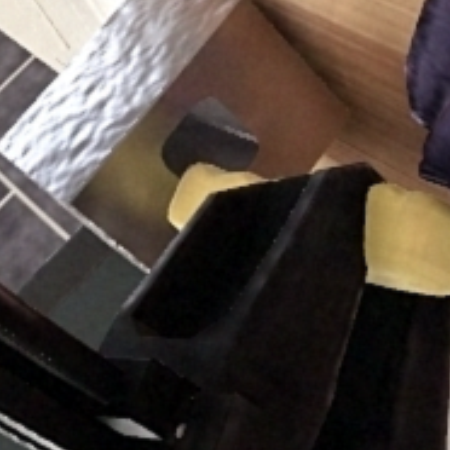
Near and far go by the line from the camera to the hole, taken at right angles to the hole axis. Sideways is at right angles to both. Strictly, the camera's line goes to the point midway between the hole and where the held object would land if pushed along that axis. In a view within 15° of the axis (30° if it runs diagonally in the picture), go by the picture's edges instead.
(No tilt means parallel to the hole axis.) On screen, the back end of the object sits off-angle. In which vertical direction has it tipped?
Up

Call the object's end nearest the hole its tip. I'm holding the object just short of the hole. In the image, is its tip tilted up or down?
Down

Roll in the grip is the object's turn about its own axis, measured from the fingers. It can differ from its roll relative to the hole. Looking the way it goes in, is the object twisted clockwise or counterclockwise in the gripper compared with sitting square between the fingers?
It's twisted counterclockwise in the gripper.

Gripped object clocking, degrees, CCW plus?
+14°

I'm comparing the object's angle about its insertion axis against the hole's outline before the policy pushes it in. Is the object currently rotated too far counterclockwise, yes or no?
Yes.

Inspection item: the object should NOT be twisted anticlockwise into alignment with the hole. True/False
True

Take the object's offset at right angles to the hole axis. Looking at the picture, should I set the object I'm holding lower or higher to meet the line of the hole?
higher

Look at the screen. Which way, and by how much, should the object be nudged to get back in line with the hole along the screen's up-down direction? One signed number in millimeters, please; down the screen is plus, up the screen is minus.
-9 mm
